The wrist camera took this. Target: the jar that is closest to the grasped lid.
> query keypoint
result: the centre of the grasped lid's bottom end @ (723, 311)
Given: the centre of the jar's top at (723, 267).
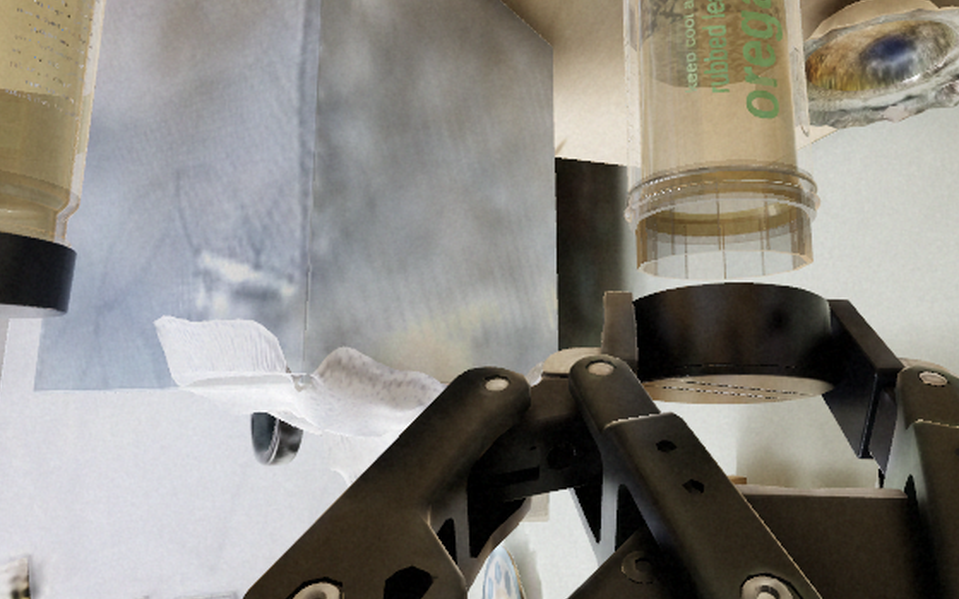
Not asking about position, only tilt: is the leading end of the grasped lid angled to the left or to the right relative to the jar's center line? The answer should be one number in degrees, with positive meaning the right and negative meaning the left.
0
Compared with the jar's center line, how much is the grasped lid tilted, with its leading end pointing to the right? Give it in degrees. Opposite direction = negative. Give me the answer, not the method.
0
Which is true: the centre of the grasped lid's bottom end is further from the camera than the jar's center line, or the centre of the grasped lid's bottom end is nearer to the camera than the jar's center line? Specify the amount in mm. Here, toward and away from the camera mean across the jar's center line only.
Hard to tell from this view: probably between 8.0 mm nearer and 3.0 mm further. A closer look or another angle would help.
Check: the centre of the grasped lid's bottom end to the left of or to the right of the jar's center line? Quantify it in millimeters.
left, 0.3 mm
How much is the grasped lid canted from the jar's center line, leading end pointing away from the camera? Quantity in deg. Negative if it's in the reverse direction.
9
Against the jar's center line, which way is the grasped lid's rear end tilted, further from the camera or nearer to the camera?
nearer
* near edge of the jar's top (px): (722, 250)
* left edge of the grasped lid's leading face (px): (624, 315)
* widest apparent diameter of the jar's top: 175 px
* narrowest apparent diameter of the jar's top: 30 px
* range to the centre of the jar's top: 16.8 cm
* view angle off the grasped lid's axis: 75°
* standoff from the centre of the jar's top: 11.3 mm
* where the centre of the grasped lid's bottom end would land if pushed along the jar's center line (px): (721, 267)
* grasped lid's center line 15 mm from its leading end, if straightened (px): (726, 372)
